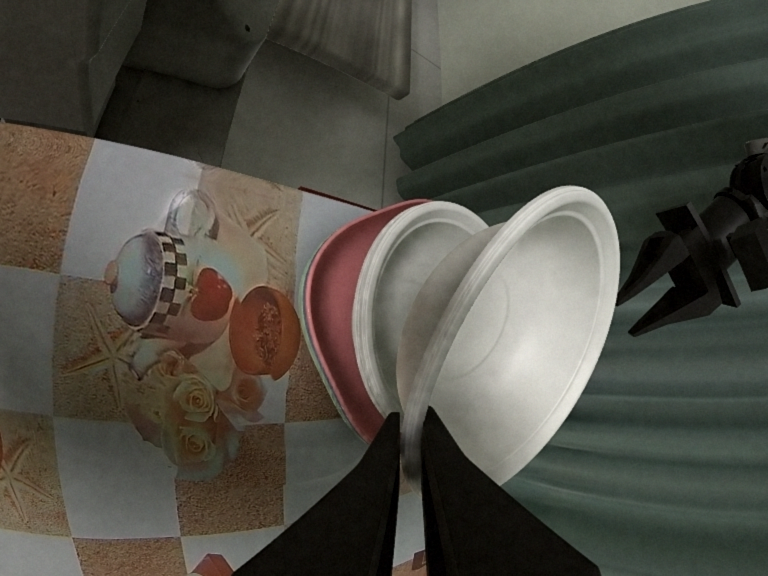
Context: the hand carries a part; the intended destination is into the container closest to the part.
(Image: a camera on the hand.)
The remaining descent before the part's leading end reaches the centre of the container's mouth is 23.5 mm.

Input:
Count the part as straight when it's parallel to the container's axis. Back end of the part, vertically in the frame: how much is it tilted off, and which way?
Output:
23°, down
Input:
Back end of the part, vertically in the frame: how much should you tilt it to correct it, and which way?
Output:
23°, up
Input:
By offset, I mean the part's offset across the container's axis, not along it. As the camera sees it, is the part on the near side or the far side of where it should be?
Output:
the near side
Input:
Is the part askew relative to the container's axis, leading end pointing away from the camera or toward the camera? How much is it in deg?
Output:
away, 2 degrees
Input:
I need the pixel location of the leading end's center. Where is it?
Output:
[468, 325]
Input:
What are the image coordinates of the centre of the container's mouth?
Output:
[463, 322]
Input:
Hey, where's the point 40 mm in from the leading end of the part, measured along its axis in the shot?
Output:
[539, 363]
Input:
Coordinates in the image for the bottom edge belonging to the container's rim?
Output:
[461, 433]
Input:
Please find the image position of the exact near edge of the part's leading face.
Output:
[404, 325]
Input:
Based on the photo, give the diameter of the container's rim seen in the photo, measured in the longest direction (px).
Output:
226 px
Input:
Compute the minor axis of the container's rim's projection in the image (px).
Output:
145 px
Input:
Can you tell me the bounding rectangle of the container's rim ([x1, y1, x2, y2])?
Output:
[373, 209, 518, 434]
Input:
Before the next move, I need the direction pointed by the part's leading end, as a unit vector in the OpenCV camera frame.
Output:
[-0.56, -0.31, 0.77]
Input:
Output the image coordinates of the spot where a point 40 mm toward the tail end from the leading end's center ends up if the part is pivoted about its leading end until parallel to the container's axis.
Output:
[548, 324]
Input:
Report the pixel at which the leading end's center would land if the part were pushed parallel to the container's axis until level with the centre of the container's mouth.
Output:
[431, 326]
